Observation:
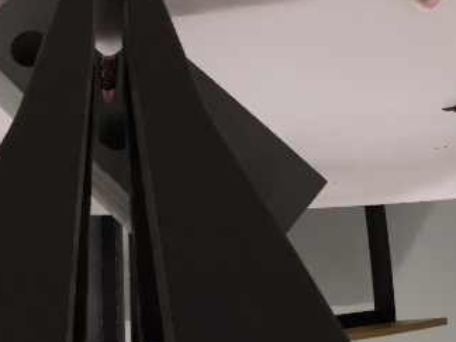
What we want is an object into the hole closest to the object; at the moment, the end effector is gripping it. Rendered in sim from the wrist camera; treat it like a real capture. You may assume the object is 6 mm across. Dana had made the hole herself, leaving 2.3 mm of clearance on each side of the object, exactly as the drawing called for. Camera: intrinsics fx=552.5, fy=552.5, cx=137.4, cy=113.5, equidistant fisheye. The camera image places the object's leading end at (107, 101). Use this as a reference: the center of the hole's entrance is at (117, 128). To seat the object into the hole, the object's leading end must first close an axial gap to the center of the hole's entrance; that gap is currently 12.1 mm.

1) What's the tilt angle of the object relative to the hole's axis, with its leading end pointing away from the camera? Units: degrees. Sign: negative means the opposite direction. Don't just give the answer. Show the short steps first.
If it were straight, the object would be seen about 22° from end-on
It's seen about 29° from end-on
Its tail end leans 29 - 22 = 7° farther from the camera, so its leading end points closer to the camera
=> -7

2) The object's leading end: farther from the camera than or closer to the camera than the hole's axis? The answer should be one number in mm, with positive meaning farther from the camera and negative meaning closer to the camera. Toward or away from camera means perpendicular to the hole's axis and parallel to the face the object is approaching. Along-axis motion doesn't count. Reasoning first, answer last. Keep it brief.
Leading end at (107, 101), hole at (117, 128)
Gap along the axis ≈ 12.1 mm
Pushed straight in, it lands at (107, 120)
Its miss has a component of 7.6 px farther from the camera
Scale that way ≈ 3.92 px/mm
Offset = 7.6 / 3.92 = 1.9 mm
=> +1.9

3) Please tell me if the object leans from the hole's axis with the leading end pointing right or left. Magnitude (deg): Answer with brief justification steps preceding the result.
Leading end at (107, 101)
30 mm back along its center line: (109, 18)
If it were straight, that would be at (110, 35)
The difference has a component of 2.5 px left
At about 5.8 px/mm, that's 2.5 / 5.8 = 0.4 mm
Its tail end leans asin(0.4 / 30) = 1° that way, so its leading end points right
=> 1° right
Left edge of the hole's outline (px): (95, 127)
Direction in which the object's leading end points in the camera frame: [-0.05, 0.46, 0.88]
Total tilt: 7°
